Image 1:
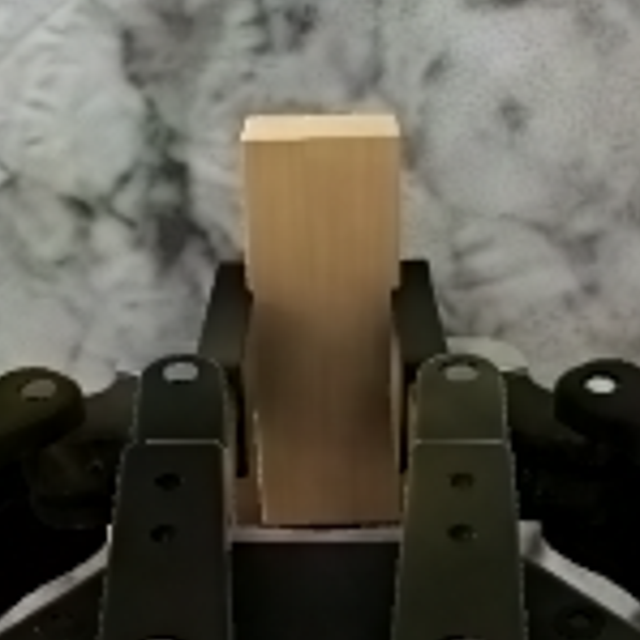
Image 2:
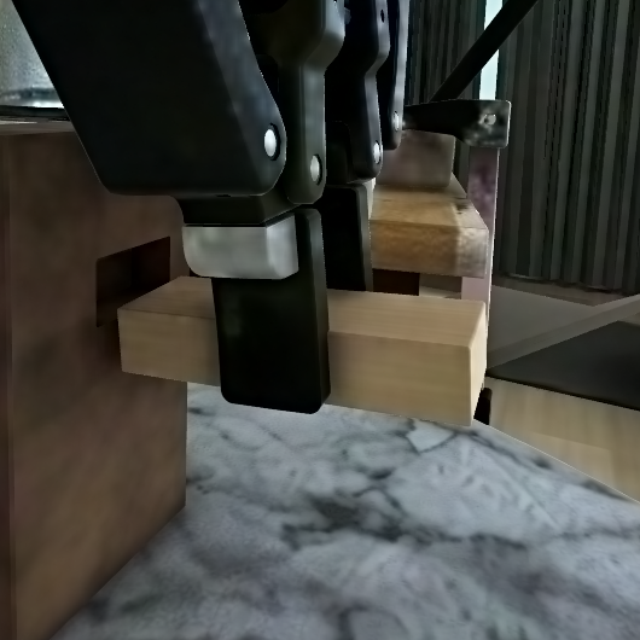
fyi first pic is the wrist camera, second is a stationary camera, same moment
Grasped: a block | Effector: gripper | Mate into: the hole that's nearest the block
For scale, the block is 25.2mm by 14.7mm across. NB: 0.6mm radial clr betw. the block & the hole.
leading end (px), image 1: (330, 502)
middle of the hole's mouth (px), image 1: (326, 551)
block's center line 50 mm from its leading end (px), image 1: (324, 268)
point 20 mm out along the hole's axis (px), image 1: (330, 462)
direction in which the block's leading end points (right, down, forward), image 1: [0.02, 0.98, 0.21]
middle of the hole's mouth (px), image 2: (135, 278)
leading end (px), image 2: (152, 320)
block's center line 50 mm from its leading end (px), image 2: (353, 344)
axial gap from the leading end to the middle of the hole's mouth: 5.5 mm
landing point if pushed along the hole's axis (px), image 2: (134, 315)
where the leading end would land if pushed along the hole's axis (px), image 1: (329, 525)

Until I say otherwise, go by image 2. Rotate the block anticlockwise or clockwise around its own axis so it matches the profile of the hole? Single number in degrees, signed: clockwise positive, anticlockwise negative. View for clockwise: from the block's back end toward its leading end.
1

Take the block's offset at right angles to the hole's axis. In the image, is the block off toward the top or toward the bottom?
Bottom

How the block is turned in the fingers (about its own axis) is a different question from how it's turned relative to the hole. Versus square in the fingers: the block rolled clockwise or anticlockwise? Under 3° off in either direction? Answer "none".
none

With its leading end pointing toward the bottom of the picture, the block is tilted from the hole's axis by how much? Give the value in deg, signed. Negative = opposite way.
5

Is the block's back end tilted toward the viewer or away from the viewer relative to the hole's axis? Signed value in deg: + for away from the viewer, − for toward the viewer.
1

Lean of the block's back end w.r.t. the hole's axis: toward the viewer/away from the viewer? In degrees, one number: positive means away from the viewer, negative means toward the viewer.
1

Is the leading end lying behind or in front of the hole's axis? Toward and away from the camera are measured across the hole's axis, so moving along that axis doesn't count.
behind

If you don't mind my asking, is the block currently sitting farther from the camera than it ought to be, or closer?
farther

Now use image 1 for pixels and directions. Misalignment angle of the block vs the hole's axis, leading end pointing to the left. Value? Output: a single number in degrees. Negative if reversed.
-3

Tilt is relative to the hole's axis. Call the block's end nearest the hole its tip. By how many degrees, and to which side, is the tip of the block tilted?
3° to the right
